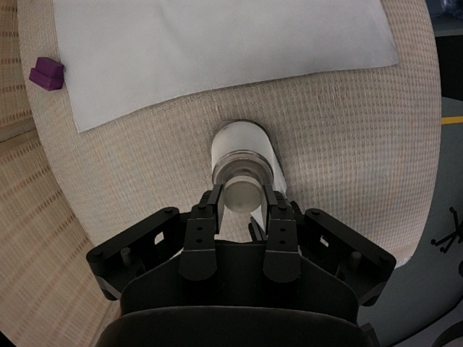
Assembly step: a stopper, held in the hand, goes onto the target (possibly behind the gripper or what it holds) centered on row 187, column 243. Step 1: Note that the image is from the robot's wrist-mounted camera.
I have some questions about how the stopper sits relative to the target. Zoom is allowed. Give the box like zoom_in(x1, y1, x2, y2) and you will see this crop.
zoom_in(180, 150, 280, 250)
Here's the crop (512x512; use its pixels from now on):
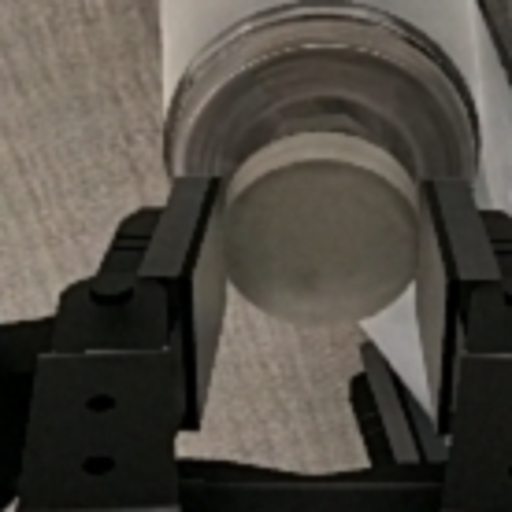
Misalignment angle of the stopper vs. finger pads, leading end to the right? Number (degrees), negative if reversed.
0
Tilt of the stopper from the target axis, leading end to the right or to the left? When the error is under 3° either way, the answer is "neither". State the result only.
neither
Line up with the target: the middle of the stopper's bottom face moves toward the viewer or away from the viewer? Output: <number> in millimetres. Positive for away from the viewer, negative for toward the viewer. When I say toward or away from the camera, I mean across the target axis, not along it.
1.8
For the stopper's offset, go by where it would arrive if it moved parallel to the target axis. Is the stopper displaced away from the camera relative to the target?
No
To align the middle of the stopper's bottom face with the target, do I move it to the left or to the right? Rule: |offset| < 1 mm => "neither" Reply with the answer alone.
neither
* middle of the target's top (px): [323, 194]
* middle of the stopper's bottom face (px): [321, 219]
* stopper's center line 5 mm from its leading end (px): [321, 236]
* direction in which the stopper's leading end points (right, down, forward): [0.05, -0.45, 0.89]
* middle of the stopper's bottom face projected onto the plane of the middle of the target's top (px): [320, 185]
